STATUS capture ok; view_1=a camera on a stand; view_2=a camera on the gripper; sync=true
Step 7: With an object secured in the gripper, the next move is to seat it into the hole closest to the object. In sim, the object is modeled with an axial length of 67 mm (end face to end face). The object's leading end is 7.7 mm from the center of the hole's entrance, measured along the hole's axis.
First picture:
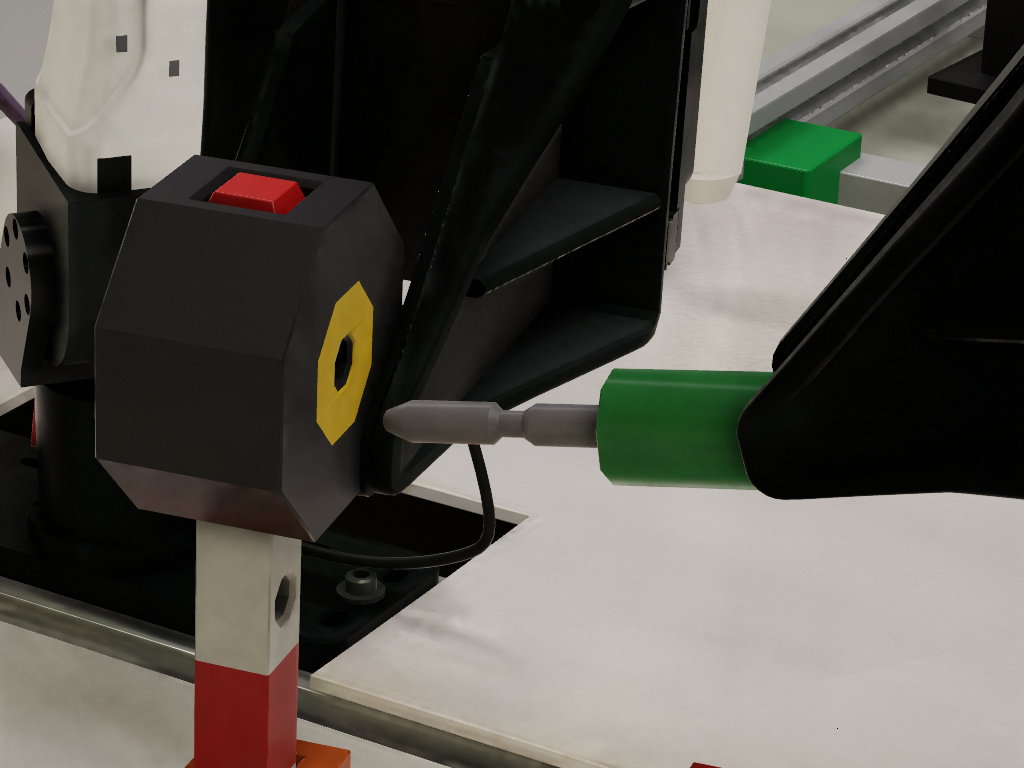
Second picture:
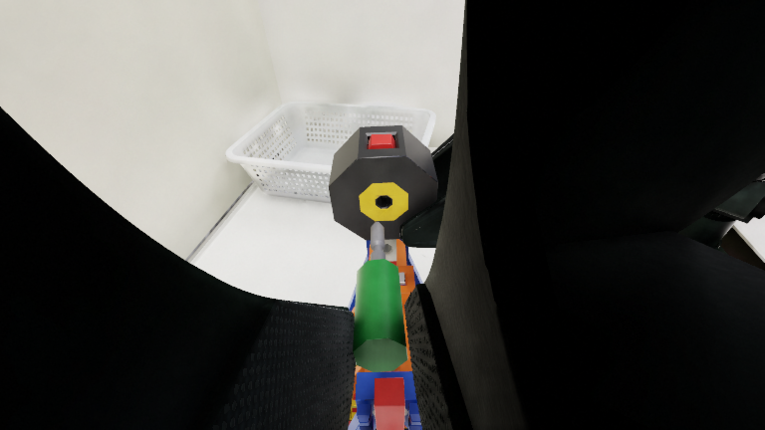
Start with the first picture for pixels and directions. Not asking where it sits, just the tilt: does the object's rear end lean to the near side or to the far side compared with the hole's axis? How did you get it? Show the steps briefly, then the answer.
If it were straight, the object would be seen about 73° from end-on
It's seen about 70° from end-on
Its rear end leans 73 - 70 = 3° to the near side, so its leading end points to the far side
Final answer: near side
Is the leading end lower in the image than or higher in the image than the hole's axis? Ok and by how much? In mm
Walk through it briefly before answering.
Leading end at (385,420), hole at (344,363)
Gap along the axis ≈ 7.7 mm
Pushed straight in, it lands at (334,411)
Its miss has a component of 49.3 px toward the bottom of the picture
Scale that way ≈ 7.03 px/mm
Offset = 49.3 / 7.03 = 7.0 mm
Final answer: 7.0 mm lower
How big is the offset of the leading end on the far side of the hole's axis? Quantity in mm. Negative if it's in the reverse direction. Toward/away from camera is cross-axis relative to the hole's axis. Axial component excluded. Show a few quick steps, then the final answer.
The first picture: leading end at (385,420), hole at (344,363)
The second picture: leading end at (377,224), hole at (384,202)
Let g be the gap along the axis, d the offset away from the first picture's camera, and s the offset downward in the first picture
s ≈ 7.0 mm
In the first picture it looks 7.1 mm out along the axis: 0.95 g + 0.31 d = 7.1
In the second picture it looks -3.5 mm across the axis (right is positive): 0.9 d - 0.43 s = -3.5
Solving: g = 7.7 mm, d = -0.5 mm
Final answer: -0.5
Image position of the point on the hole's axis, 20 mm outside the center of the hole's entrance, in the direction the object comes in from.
(477,386)
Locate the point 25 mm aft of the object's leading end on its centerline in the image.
(554,425)
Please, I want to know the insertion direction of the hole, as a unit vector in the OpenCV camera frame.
[-0.95, -0.16, 0.26]
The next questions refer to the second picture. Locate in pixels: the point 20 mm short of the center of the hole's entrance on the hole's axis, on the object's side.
(385,233)
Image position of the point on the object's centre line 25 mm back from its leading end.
(378,260)
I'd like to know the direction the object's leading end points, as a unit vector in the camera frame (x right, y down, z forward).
[-0.03, -0.53, 0.85]
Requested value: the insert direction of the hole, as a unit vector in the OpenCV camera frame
[-0.03, -0.65, 0.76]
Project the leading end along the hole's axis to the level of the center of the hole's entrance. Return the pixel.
(376,213)
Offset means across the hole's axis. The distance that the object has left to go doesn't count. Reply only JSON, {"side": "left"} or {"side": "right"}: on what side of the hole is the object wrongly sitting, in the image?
{"side": "left"}
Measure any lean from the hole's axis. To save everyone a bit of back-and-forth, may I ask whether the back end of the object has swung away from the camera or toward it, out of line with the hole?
Toward
